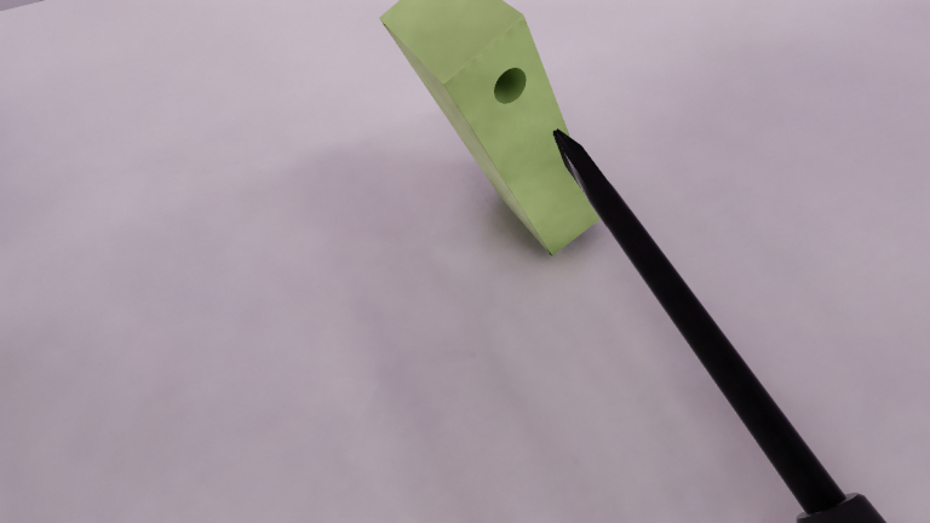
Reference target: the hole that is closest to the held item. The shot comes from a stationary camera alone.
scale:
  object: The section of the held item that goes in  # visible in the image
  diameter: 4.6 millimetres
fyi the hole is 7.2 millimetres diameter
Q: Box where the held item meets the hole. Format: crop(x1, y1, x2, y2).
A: crop(430, 20, 660, 250)
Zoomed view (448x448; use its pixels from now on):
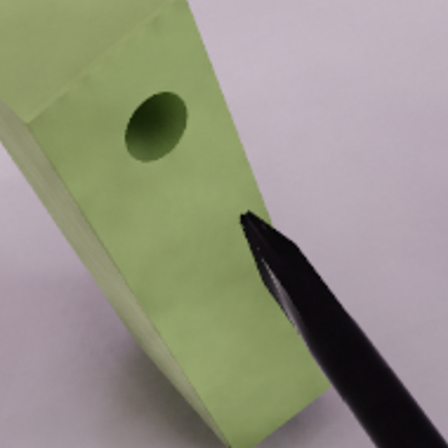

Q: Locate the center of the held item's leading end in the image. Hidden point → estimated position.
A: (245, 216)

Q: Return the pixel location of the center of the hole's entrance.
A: (156, 127)

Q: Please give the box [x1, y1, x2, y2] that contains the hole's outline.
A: [125, 91, 187, 162]

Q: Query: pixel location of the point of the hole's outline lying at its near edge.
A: (135, 109)

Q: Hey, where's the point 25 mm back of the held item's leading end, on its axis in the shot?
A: (389, 415)

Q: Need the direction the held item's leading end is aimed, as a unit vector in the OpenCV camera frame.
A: [-0.36, -0.78, 0.51]

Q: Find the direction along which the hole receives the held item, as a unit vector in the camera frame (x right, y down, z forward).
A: [-0.46, -0.67, 0.59]

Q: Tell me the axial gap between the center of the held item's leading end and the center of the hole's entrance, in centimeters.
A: 1.26 cm

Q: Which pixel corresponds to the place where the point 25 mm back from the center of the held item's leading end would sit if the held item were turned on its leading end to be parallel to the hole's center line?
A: (428, 378)

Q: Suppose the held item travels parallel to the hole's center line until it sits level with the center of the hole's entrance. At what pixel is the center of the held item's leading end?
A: (174, 154)

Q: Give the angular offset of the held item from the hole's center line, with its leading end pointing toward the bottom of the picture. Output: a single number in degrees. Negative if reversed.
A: -9

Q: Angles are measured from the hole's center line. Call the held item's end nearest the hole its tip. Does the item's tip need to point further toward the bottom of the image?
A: Yes

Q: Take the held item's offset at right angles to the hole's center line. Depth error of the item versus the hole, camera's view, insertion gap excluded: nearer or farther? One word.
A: farther

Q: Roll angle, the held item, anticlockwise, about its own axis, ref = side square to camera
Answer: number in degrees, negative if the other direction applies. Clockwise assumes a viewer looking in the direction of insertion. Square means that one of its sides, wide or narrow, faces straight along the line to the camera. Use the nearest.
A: -22

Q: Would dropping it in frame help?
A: No

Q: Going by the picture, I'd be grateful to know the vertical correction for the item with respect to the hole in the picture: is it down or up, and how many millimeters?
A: Up, 0.7 mm

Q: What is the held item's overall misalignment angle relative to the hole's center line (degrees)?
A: 9°
